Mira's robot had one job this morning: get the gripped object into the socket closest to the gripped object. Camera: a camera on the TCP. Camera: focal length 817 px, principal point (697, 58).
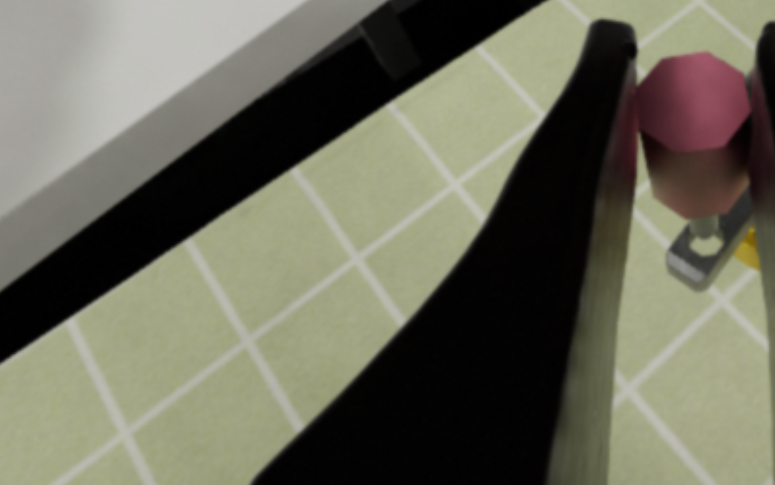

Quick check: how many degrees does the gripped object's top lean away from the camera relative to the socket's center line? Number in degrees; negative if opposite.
-1
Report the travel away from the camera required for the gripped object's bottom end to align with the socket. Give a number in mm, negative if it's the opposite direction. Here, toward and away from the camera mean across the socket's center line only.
0.6
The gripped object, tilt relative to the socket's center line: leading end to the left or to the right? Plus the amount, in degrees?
1° right
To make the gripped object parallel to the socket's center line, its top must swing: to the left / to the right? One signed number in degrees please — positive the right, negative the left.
1
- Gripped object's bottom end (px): (704, 234)
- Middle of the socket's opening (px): (706, 237)
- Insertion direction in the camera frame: [0.03, 0.57, 0.82]
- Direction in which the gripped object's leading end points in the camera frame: [0.04, 0.55, 0.83]
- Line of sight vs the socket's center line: 22°
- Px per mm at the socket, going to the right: 5.4
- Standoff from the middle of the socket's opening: 2.4 mm
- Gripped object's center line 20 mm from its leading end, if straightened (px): (702, 186)
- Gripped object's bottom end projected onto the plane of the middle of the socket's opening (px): (704, 240)
